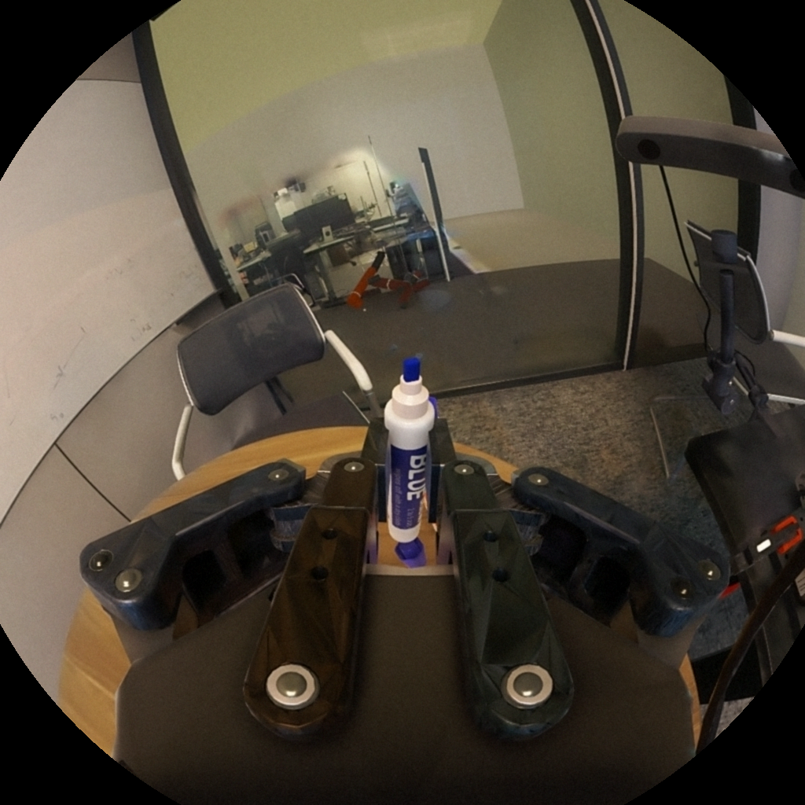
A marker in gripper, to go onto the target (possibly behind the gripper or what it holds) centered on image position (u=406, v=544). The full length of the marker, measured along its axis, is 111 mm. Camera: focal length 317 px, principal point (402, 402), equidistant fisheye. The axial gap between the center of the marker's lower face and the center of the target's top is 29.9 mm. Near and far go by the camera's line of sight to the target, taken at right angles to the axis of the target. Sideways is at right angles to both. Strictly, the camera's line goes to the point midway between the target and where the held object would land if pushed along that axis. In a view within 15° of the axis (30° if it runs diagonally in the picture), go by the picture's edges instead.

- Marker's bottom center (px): (404, 529)
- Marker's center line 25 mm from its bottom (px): (405, 507)
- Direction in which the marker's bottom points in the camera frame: [-0.02, 0.75, 0.66]
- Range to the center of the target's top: 21.2 cm
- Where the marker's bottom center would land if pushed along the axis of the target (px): (415, 550)
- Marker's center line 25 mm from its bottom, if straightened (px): (391, 506)
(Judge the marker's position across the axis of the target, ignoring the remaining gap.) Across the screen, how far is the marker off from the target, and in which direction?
3.1 mm to the right
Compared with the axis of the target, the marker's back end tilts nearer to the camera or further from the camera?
Nearer
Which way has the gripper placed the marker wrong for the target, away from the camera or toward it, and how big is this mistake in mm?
Toward the camera, 7.1 mm.
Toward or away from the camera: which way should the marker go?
Away from the camera
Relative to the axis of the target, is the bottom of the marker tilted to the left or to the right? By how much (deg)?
12.9° left
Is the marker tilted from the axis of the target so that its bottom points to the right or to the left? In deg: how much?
12.9° left
